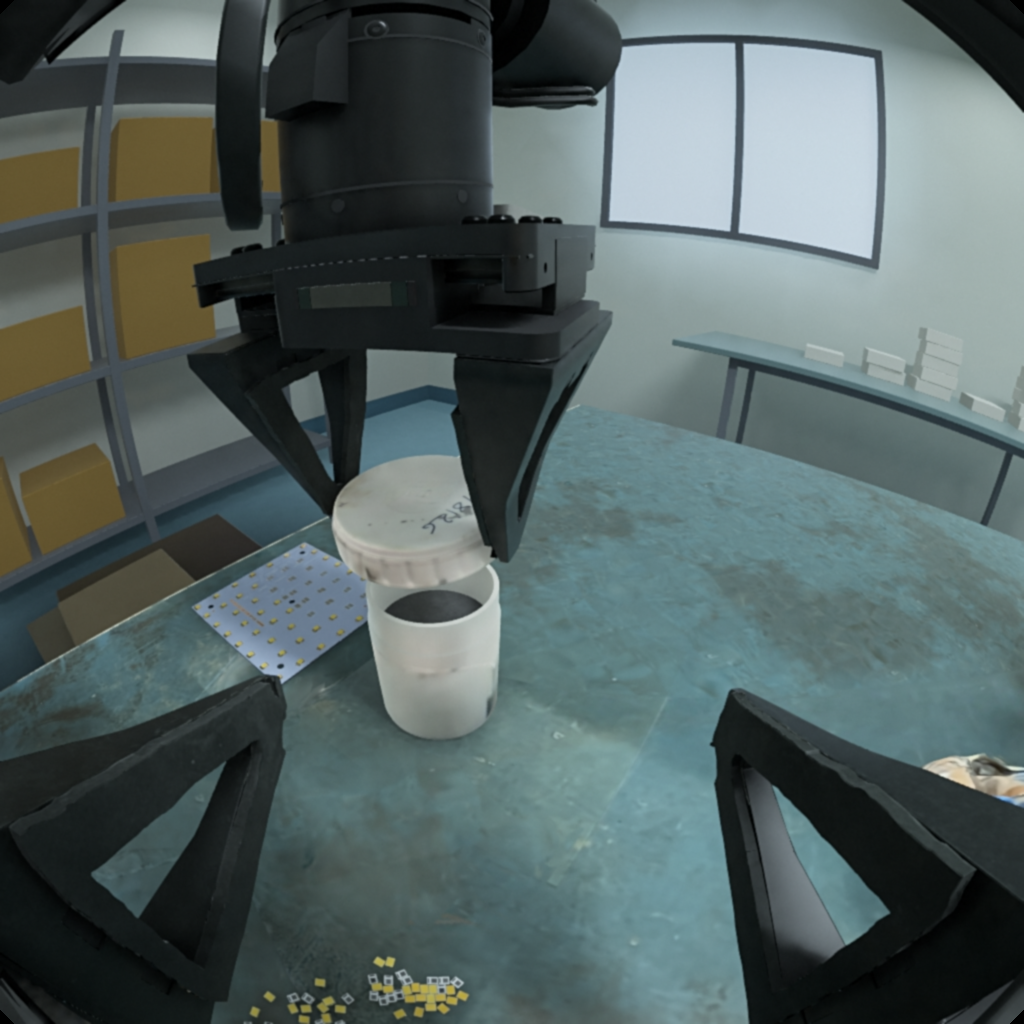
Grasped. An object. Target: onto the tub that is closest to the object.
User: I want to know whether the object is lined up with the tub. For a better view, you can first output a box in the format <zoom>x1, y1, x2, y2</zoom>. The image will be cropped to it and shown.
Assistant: <zoom>310, 430, 600, 720</zoom>
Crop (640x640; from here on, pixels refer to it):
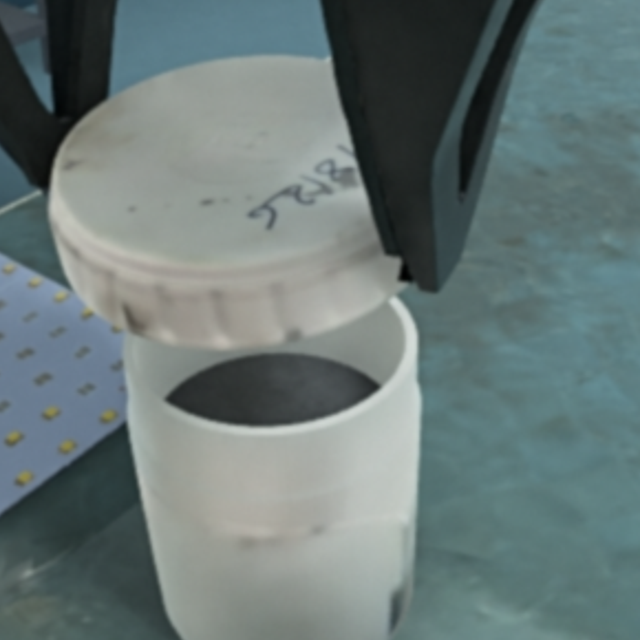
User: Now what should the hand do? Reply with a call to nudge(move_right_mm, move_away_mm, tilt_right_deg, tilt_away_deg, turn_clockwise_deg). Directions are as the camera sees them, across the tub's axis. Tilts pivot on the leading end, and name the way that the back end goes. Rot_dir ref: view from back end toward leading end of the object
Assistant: nudge(2.1, 4.0, 4, 6, 0)
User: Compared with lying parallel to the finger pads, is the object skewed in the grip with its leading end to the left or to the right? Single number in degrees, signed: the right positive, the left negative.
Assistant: 0
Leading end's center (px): x=250, y=223
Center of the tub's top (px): x=269, y=337
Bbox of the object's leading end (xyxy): [63, 124, 440, 354]
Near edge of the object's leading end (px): x=258, y=352
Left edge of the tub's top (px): x=121, y=345
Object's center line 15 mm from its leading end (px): x=239, y=145
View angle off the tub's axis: 54°
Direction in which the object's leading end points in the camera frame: [0.01, 0.83, 0.56]
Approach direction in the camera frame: [-0.04, 0.88, 0.47]
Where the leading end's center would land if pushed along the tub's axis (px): x=258, y=351
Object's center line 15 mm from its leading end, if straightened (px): x=245, y=140
